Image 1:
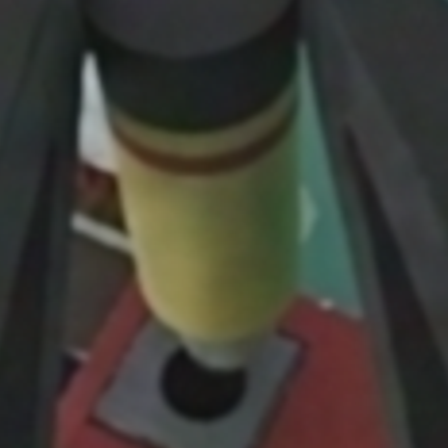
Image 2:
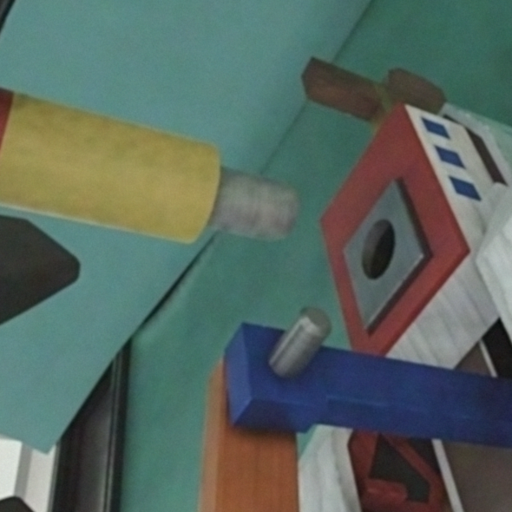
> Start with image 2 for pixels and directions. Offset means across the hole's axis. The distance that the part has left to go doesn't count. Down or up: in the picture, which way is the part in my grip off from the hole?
up
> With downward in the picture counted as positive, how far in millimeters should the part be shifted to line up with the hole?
+2.6 mm
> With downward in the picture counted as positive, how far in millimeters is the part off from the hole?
-2.6 mm
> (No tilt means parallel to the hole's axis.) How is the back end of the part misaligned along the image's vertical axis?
Tilted down
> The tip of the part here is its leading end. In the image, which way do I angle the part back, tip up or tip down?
Tip down
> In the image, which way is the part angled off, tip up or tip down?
Tip up
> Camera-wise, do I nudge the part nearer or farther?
nearer
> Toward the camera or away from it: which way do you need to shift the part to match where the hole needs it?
Toward
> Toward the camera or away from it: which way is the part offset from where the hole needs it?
Away
